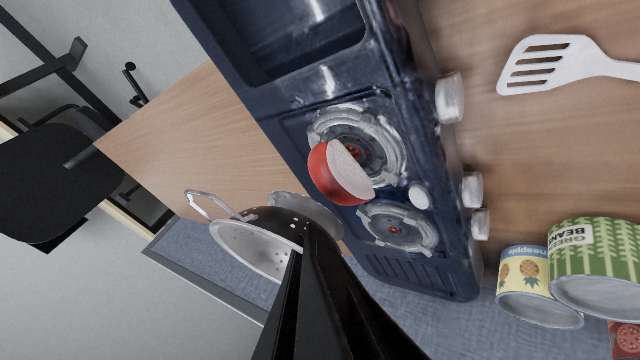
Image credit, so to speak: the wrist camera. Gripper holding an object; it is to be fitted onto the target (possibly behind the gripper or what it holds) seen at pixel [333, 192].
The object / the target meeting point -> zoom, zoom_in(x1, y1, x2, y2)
zoom_in(240, 160, 380, 300)
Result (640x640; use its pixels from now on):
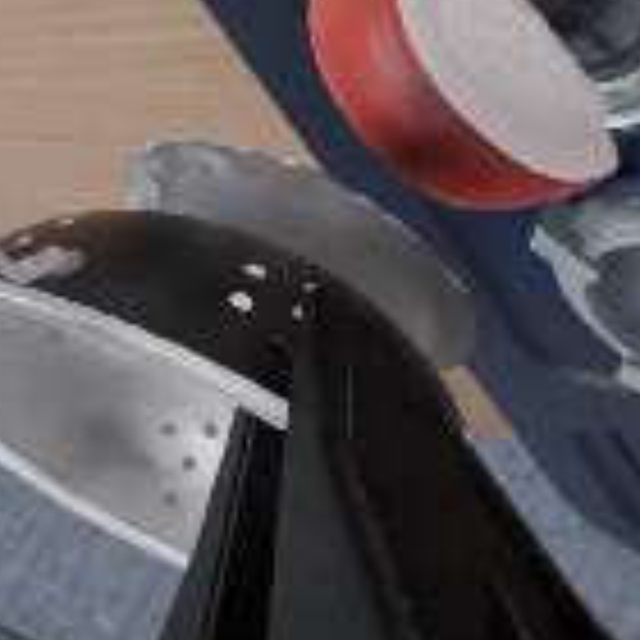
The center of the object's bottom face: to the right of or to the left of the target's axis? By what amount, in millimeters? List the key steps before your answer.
Leading end at [296, 262], target at [425, 149]
Gap along the axis ≈ 25.4 mm
Pushed straight on, it lands at [371, 143]
Its miss has a component of 49.4 px to the left
Scale that way ≈ 6.1 px/mm
Offset = 49.4 / 6.1 = 8.1 mm
Answer: Left, 8.1 mm
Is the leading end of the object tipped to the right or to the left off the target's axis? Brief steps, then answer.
Leading end at [296, 262]
30 mm back along its center line: [206, 436]
If it were straight, that would be at [191, 428]
The difference has a component of 16.0 px to the right
At about 7.06 px/mm, that's 16.0 / 7.06 = 2.3 mm
Its back end leans asin(2.3 / 30) = 4° that way, so its leading end points to the left
Answer: Left
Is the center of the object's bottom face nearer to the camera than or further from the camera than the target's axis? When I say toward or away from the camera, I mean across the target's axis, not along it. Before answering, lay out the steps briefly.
Leading end at [296, 262], target at [425, 149]
Gap along the axis ≈ 25.4 mm
Pushed straight on, it lands at [371, 143]
Its miss has a component of 23.5 px further from the camera
Scale that way ≈ 3.14 px/mm
Offset = 23.5 / 3.14 = 7.5 mm
Answer: Further
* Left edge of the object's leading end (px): [124, 172]
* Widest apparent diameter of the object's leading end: 392 px
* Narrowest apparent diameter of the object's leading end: 166 px
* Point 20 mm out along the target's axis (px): [368, 245]
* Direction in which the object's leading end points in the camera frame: [0.39, -0.74, 0.55]
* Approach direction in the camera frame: [0.46, -0.71, 0.53]
